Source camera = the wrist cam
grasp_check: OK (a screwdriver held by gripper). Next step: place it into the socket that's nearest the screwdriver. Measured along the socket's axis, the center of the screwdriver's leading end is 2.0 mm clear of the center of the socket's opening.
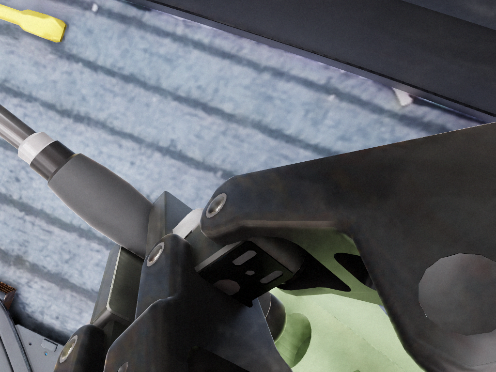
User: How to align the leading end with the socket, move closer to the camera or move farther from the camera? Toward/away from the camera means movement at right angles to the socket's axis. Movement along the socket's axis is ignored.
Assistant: closer
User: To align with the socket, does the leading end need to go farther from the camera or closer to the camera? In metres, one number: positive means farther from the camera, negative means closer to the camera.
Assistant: -0.0077
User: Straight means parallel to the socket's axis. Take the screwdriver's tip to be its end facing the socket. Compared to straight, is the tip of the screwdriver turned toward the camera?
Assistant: Yes
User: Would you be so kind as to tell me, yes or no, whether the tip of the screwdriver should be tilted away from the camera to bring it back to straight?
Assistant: Yes
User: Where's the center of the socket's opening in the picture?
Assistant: (288, 340)
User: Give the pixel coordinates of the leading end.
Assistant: (274, 329)
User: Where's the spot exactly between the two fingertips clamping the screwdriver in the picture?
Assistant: (159, 235)
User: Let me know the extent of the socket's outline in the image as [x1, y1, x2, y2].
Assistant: [266, 312, 311, 371]
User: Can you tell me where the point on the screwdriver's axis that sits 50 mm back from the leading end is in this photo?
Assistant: (180, 257)
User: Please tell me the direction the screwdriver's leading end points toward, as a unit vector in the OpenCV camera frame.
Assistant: [0.71, 0.65, 0.27]
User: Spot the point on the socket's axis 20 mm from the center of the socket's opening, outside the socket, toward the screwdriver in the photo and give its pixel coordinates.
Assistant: (252, 313)
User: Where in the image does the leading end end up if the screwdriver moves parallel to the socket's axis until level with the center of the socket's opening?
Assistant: (278, 331)
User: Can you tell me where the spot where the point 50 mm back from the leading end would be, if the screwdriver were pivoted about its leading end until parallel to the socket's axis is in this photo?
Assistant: (181, 258)
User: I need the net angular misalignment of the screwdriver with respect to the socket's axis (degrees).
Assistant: 3°
